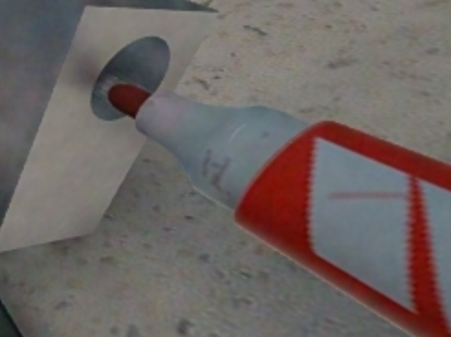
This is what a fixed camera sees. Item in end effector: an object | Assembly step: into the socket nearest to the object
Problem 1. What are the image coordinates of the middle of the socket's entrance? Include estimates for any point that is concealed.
(130, 81)
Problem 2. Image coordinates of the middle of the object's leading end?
(110, 90)
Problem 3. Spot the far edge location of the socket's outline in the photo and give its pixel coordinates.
(152, 95)
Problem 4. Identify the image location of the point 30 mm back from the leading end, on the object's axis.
(319, 194)
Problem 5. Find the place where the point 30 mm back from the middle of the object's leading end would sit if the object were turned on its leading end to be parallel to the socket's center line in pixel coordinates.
(299, 209)
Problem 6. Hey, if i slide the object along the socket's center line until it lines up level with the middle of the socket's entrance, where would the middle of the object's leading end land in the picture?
(103, 86)
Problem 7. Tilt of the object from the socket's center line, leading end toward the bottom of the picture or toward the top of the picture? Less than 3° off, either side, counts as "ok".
Down
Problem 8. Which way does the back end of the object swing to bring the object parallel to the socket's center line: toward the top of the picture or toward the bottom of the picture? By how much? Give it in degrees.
Down, 4°
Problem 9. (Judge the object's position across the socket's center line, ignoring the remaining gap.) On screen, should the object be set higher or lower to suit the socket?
higher
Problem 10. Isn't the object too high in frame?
No
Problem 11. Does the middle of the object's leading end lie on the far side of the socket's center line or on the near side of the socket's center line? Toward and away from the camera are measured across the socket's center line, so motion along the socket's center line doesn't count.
Near side
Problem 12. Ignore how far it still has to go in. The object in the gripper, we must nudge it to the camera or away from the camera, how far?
Away from the camera, 5.0 mm.
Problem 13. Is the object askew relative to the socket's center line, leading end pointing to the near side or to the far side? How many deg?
Near side, 2°
